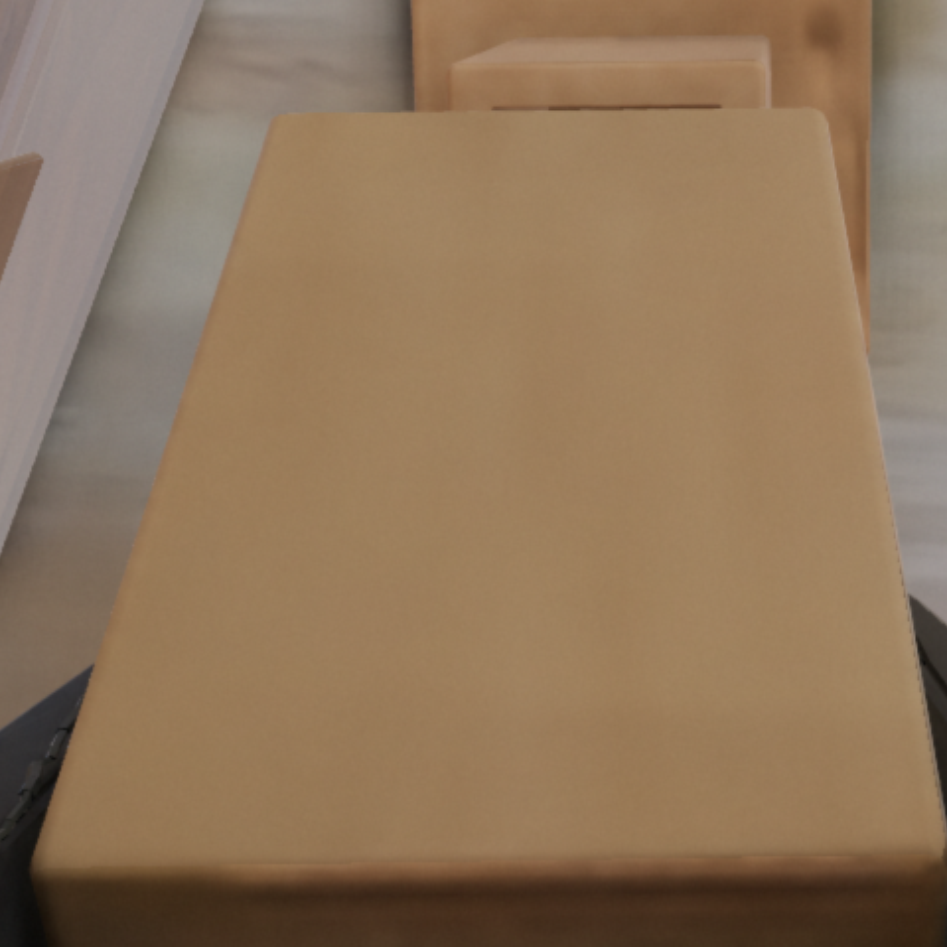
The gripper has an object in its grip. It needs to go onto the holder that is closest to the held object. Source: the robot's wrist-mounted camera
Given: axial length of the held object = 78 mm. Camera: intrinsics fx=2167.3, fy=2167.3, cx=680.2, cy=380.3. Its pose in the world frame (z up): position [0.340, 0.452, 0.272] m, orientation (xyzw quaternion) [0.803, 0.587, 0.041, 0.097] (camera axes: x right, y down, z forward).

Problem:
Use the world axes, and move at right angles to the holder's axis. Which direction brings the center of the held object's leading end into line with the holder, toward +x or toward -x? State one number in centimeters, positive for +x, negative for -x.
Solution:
-0.5

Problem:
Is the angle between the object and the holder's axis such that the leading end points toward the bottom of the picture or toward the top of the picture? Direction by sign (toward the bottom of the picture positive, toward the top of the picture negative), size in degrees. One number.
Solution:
-21

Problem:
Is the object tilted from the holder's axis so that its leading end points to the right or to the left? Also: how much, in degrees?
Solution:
Left, 4 degrees

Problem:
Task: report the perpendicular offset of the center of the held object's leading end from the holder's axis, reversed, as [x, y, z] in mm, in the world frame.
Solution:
[-4.5, 2.2, 0.0]

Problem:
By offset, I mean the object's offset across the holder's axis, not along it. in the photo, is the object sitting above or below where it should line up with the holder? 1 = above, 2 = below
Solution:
2

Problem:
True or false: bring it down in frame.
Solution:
False

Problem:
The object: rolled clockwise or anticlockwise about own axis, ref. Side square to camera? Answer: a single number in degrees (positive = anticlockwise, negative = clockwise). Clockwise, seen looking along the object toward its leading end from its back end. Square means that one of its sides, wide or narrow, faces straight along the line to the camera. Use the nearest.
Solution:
+5

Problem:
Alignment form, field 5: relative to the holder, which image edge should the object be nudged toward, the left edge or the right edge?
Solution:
Right edge

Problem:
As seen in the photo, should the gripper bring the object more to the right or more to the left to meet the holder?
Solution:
It should bring it more to the right.

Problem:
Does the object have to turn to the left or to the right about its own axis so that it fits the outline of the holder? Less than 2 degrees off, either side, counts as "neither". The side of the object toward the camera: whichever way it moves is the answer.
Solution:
neither

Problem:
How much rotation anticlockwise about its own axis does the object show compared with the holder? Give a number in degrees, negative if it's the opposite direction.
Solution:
0
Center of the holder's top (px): (607, 218)
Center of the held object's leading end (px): (559, 346)
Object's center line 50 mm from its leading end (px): (537, 778)
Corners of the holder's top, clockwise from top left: (442, 60), (768, 57), (769, 372), (453, 373)
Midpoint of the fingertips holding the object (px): (545, 575)
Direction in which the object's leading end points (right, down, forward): [-0.02, -0.54, 0.84]
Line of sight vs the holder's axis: 9 degrees
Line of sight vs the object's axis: 32 degrees

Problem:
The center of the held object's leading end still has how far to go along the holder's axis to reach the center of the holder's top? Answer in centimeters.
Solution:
Hard to tell when looking along the axis: roughly 3.2 to 5.4 cm. A side view would help.
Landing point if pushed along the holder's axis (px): (601, 268)
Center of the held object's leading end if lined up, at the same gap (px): (566, 285)
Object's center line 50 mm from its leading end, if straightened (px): (471, 508)
